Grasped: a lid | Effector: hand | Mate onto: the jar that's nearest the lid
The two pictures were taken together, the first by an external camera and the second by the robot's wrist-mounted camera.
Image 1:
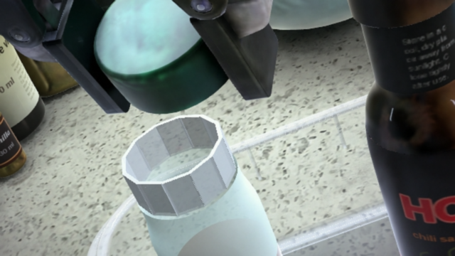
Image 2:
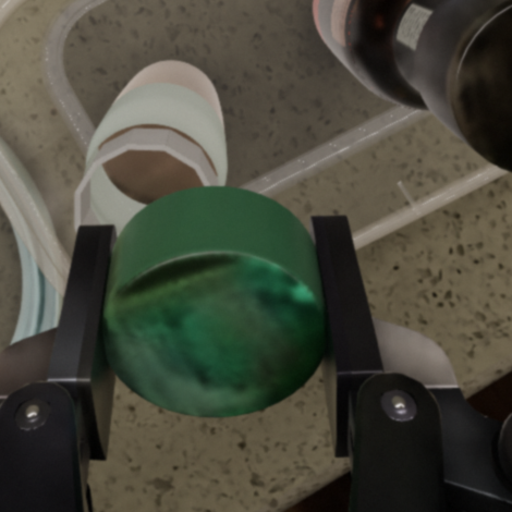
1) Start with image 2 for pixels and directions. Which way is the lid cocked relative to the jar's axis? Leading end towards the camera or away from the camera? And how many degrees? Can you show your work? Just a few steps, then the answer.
If it were straight, the lid would be seen about 26° from end-on
It's seen about 44° from end-on
Its tail end leans 44 - 26 = 18° away from the camera, so its leading end points towards the camera
Final answer: 18° towards
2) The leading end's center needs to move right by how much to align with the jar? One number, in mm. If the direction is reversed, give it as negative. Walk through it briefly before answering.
Leading end at (214, 269), jar at (145, 213)
Gap along the axis ≈ 33.1 mm
Pushed straight on, it lands at (215, 206)
Its miss has a component of 67.9 px right
Scale that way ≈ 4.06 px/mm
Offset = 67.9 / 4.06 = 16.7 mm
Final answer: -16.7
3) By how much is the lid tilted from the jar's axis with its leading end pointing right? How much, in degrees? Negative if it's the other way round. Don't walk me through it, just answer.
-3
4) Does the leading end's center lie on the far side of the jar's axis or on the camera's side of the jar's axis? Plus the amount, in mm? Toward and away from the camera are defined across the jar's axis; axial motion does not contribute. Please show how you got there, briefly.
Image 2: leading end at (214, 269), jar at (145, 213)
Image 1: leading end at (182, 56), jar at (171, 147)
Let g be the gap along the axis, d the offset away from image 2's camera, and s the offset to the right in image 2
s ≈ 16.7 mm
In image 2 it looks 7.0 mm out along the axis: 0.39 g + 0.91 d - 0.11 s = 7.0
In image 1 it looks 23.0 mm out along the axis: 0.84 g - 0.37 d - 0.39 s = 23.0
Solving: g = 33.2 mm, d = -4.5 mm
Final answer: 4.5 mm to the camera's side
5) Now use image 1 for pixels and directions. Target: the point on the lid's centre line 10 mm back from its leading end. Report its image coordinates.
(167, 35)
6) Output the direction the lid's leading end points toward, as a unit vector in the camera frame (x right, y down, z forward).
[0.39, 0.54, 0.74]
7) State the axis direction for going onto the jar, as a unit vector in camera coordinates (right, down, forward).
[0.32, 0.77, 0.55]
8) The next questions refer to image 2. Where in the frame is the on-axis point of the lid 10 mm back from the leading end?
(214, 309)
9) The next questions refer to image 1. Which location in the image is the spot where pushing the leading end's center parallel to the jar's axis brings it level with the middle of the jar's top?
(219, 141)
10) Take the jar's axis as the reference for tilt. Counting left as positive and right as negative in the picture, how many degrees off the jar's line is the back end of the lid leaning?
10°
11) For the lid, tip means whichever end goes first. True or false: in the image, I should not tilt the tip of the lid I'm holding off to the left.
False
